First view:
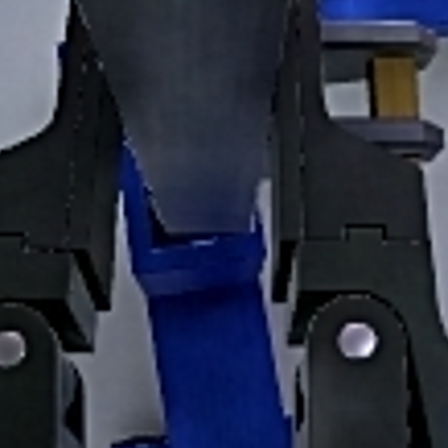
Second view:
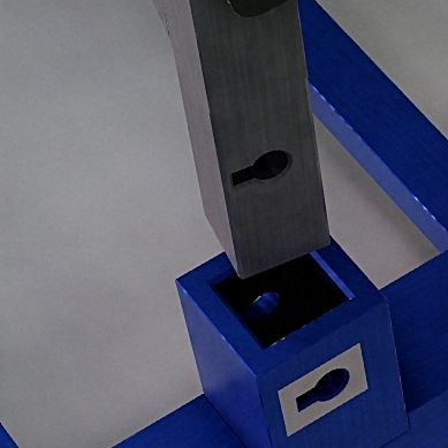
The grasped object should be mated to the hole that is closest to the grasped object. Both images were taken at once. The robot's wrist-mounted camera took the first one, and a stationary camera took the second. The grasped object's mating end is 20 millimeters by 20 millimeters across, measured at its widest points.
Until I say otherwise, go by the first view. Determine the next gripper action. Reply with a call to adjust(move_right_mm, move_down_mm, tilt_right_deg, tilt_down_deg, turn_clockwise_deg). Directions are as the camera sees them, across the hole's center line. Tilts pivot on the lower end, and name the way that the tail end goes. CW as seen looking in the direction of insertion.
adjust(-4.7, -1.1, 0, -1, -9)

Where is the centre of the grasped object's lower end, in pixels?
(208, 190)

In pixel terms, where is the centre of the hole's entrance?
(189, 199)

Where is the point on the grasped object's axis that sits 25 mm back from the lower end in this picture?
(206, 162)

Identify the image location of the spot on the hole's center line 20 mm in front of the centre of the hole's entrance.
(186, 177)

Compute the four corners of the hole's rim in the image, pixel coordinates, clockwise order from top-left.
(139, 162), (226, 149), (241, 236), (151, 250)

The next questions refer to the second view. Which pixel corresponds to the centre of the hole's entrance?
(280, 289)

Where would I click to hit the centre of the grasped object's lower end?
(267, 230)

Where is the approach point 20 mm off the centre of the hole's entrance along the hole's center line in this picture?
(267, 227)

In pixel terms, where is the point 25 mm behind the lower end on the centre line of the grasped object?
(254, 149)

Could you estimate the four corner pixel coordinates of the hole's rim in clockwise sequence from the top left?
(209, 282), (296, 232), (351, 296), (263, 347)

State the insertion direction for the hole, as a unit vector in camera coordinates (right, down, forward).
[0.11, 0.62, 0.78]

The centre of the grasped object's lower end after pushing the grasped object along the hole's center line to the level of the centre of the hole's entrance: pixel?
(276, 271)

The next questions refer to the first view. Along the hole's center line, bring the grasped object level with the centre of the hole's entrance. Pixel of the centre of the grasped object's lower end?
(209, 203)
